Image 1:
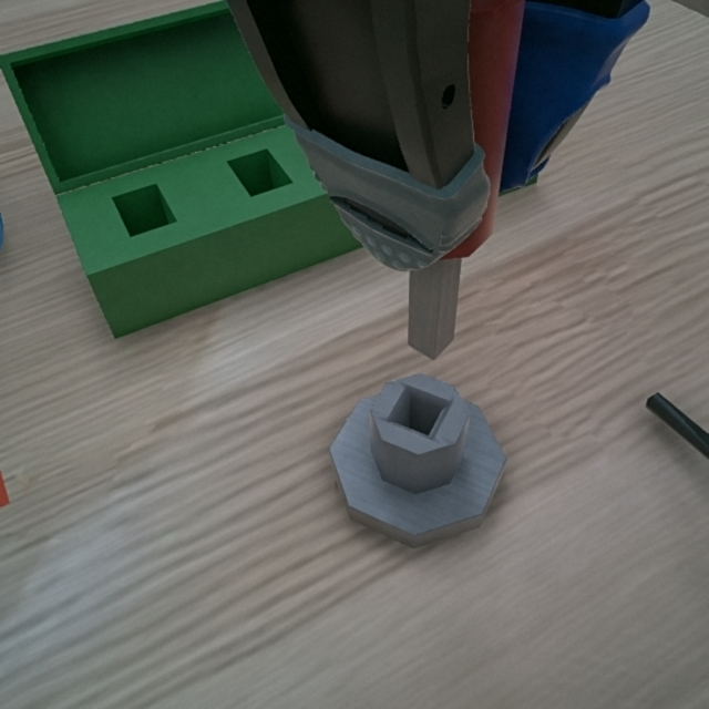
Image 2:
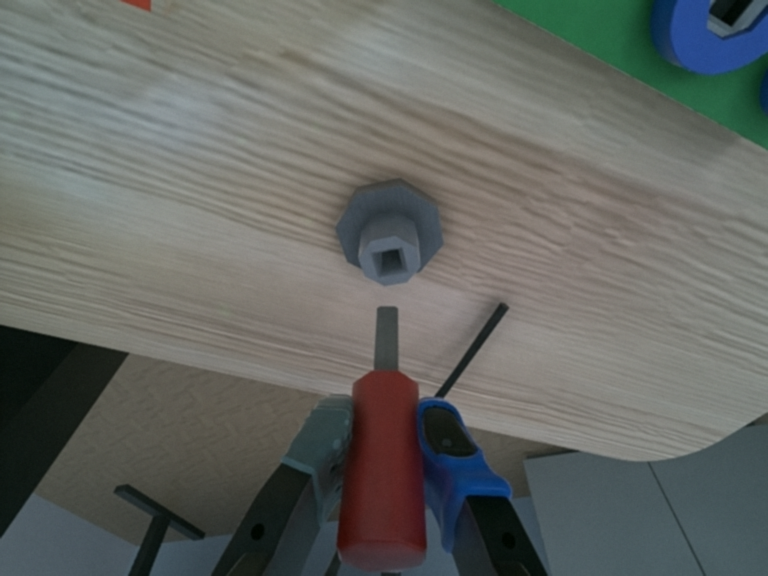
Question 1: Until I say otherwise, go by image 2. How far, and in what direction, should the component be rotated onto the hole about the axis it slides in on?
12 degrees counterclockwise
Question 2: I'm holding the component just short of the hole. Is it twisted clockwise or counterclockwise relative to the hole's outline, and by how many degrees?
Clockwise, 12 degrees.
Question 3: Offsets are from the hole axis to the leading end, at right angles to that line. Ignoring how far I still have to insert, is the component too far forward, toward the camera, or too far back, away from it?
It's too far back.
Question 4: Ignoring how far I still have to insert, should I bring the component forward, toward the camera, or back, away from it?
I should bring it forward.
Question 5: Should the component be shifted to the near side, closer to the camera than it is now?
Yes
